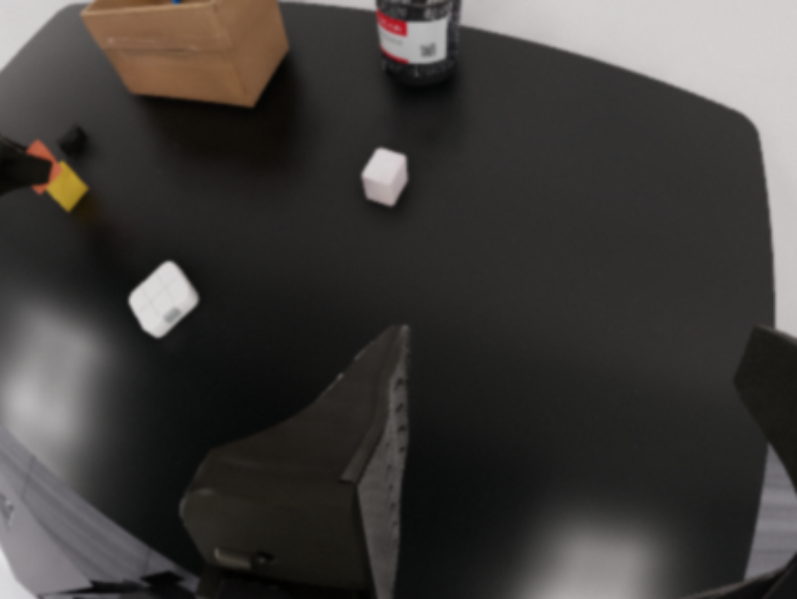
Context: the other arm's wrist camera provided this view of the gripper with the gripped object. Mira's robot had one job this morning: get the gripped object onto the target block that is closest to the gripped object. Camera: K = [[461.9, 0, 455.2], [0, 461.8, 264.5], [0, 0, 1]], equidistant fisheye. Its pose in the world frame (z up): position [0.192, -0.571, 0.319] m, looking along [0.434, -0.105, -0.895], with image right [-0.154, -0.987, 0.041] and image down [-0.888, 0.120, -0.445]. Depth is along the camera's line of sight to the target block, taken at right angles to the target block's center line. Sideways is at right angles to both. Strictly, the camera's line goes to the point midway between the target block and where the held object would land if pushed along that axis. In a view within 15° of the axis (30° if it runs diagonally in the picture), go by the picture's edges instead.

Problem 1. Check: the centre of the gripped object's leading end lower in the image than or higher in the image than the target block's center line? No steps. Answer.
lower
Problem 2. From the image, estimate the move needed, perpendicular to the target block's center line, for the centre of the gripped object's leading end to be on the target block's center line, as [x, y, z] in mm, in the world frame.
[13.4, 4.4, 0.0]
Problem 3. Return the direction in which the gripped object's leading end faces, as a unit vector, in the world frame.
[-0.10, -0.03, -0.99]
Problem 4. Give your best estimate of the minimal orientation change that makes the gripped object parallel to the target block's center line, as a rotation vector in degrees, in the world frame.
[2, -6, 0]
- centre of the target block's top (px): (57, 177)
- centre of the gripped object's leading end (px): (47, 177)
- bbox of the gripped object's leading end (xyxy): [31, 161, 63, 195]
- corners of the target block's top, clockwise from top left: (62, 160), (73, 171), (52, 196), (41, 183)
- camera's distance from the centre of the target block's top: 54.8 cm
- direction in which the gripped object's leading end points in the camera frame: [0.01, 0.53, 0.85]
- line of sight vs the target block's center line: 58°
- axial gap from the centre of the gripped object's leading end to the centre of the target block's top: 17.4 mm
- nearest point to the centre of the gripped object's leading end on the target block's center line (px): (48, 168)
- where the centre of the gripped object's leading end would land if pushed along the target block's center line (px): (56, 187)
